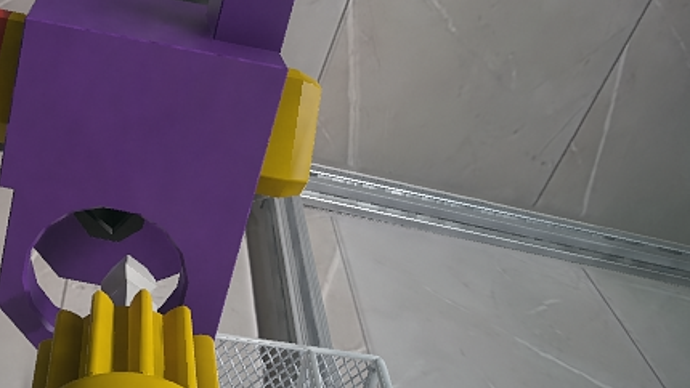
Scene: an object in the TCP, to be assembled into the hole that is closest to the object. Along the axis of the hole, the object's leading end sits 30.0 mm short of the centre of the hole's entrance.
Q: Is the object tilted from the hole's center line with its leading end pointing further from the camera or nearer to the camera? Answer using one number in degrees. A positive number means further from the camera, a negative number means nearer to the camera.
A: -5.4
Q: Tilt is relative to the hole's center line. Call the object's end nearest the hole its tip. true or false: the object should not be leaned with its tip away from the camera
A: false
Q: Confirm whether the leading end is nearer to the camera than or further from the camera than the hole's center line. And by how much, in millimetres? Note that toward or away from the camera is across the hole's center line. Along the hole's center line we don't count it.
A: nearer, 4 mm
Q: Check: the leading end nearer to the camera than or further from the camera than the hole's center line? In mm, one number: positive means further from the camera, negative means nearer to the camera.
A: -4
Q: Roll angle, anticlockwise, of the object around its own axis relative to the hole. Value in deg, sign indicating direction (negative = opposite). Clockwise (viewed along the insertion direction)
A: 1.2
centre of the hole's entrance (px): (111, 208)
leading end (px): (128, 268)
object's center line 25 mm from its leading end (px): (126, 371)
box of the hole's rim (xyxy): [85, 185, 136, 231]
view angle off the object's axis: 36.6 deg
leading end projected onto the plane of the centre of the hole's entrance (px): (131, 192)
